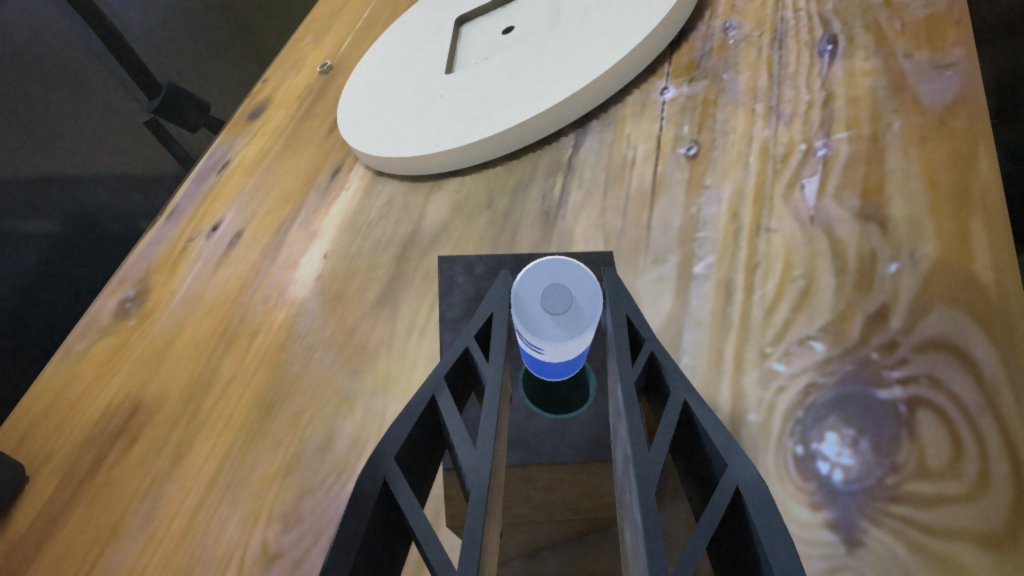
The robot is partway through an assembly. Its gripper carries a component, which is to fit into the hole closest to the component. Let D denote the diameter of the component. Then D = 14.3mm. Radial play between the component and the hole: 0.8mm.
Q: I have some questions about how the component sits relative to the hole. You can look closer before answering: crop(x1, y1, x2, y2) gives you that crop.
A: crop(300, 120, 740, 560)
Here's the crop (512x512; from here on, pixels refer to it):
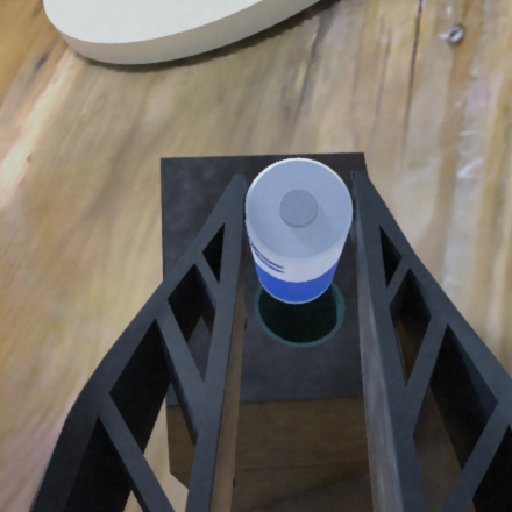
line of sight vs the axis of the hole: 29.4°
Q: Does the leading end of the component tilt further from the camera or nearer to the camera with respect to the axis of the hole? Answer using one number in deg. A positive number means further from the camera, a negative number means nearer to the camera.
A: 23.2
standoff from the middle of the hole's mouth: 12 mm
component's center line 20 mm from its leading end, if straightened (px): [306, 202]
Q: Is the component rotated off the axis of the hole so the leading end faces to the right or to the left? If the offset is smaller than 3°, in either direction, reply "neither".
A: neither
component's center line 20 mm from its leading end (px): [296, 246]
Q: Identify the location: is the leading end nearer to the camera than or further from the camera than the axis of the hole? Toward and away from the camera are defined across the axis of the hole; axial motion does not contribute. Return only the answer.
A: further
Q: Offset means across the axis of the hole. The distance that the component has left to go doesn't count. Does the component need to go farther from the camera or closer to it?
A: Closer to the camera, by 1 mm.
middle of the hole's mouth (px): [299, 305]
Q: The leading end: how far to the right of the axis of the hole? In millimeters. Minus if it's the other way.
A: -2
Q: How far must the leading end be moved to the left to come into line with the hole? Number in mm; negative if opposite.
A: -2
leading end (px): [295, 265]
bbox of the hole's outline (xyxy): [258, 270, 340, 342]
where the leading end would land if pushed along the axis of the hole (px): [289, 297]
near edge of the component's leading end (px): [288, 303]
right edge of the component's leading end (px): [334, 272]
